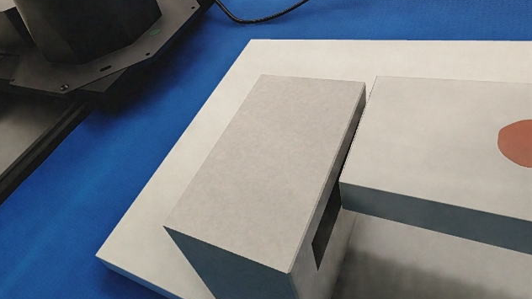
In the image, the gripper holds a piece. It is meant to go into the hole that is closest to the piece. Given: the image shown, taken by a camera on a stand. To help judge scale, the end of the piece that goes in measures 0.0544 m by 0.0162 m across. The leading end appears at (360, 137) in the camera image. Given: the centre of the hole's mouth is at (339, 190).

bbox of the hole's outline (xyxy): [311, 118, 360, 271]
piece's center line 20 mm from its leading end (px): (420, 146)
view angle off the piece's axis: 80°
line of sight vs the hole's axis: 78°
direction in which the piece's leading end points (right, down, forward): [-0.83, -0.14, 0.54]
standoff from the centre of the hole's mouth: 2.8 mm
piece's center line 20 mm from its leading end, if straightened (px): (420, 146)
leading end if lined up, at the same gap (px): (347, 192)
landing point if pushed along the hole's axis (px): (352, 136)
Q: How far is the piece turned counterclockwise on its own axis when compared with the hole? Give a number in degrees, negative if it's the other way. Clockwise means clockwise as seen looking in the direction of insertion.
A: 1
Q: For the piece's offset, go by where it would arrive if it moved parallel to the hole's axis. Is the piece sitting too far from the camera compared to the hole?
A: Yes
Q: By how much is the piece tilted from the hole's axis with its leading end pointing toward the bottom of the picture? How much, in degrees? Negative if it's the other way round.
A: 1
